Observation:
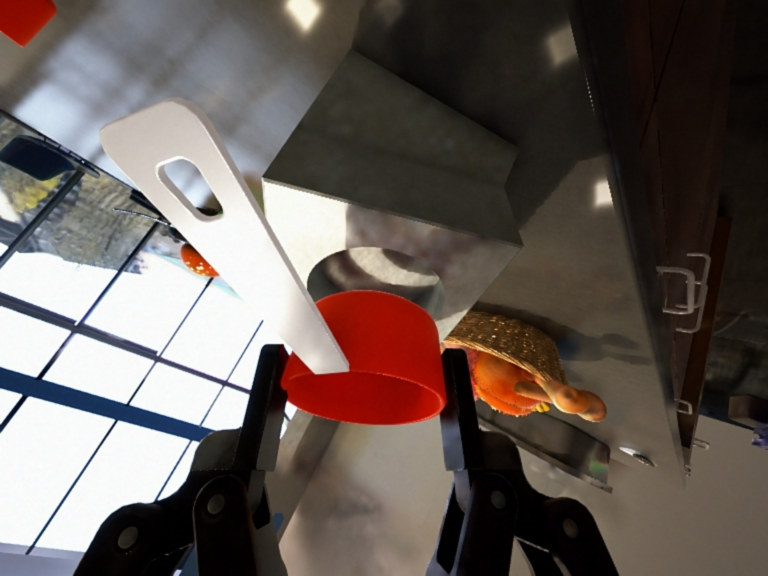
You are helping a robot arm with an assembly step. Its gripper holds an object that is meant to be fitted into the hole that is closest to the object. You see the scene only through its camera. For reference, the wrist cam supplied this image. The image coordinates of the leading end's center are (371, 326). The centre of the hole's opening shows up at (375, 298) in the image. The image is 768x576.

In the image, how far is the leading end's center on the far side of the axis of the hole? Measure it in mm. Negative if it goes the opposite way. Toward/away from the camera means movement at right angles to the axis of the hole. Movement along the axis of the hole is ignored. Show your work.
Leading end at (371, 326), hole at (375, 298)
Gap along the axis ≈ 11.6 mm
Pushed straight in, it lands at (373, 305)
Its miss has a component of 7.4 px away from the camera
Scale that way ≈ 1.28 px/mm
Offset = 7.4 / 1.28 = 5.8 mm
Answer: 5.8

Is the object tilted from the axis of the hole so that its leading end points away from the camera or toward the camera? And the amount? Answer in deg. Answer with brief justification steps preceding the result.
Leading end at (371, 326)
30 mm back along its center line: (363, 394)
If it were straight, that would be at (362, 393)
The difference has a component of 0.3 px away from the camera
At about 0.92 px/mm, that's 0.3 / 0.92 = 0.3 mm
Its rear end leans asin(0.3 / 30) = 1° that way, so its leading end points toward the camera
Answer: 1 degree toward

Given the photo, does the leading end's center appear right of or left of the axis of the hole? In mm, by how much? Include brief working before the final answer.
Leading end at (371, 326), hole at (375, 298)
Gap along the axis ≈ 11.6 mm
Pushed straight in, it lands at (373, 305)
Its miss has a component of 0.6 px left
Scale that way ≈ 2.14 px/mm
Offset = 0.6 / 2.14 = 0.3 mm
Answer: 0.3 mm left
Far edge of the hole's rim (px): (370, 333)
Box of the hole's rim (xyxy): [306, 247, 445, 334]
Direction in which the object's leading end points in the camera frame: [0.07, -0.77, 0.63]
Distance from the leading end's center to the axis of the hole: 5.8 mm
